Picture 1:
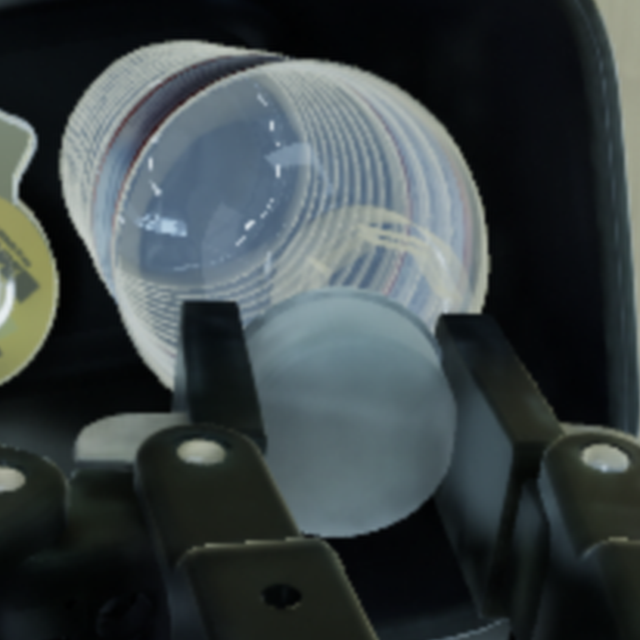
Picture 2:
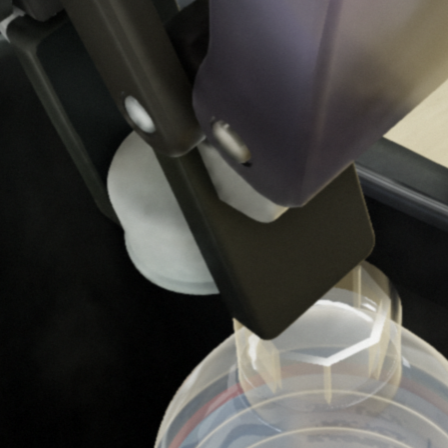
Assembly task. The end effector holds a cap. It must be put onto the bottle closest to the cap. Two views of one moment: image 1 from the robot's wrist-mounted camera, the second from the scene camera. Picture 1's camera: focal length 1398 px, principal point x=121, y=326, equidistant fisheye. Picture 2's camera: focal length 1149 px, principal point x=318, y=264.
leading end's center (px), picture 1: x=332, y=395
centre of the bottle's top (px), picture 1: x=386, y=315
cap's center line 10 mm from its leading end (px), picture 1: x=344, y=433
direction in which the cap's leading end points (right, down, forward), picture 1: [0.00, -0.39, 0.92]
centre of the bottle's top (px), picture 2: x=317, y=308
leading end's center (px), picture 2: x=225, y=215
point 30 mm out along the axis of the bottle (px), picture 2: x=310, y=155
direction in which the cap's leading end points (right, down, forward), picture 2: [0.22, 0.64, 0.73]
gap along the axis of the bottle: 15.9 mm
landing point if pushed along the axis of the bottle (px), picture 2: x=234, y=291
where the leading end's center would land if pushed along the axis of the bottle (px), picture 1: x=302, y=363
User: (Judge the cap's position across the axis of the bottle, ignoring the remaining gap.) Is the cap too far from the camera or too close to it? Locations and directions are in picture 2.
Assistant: Too far from the camera, by 4.9 mm.
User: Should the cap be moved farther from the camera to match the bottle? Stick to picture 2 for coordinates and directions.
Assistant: No
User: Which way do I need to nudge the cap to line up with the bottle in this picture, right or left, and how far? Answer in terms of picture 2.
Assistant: Right, 12.2 mm
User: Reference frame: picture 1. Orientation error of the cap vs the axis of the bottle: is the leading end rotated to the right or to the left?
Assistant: right
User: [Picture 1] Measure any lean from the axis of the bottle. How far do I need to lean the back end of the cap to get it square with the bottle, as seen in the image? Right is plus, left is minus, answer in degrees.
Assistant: 6°
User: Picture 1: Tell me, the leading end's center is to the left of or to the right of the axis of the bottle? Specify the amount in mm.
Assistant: 11.5 mm left
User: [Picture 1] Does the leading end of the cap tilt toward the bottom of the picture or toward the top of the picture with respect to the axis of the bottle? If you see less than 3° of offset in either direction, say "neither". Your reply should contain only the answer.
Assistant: up
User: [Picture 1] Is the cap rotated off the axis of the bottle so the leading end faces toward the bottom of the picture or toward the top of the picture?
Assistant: up
